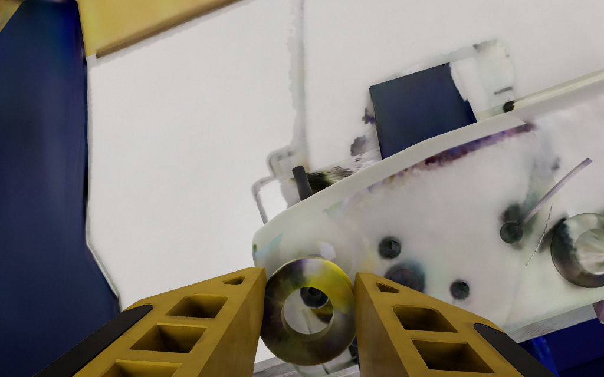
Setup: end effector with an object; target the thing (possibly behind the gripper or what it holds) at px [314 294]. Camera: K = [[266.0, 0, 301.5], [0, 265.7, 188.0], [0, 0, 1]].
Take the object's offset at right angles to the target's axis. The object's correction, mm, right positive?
2.6 mm

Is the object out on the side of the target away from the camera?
Yes

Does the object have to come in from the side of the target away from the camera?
Yes
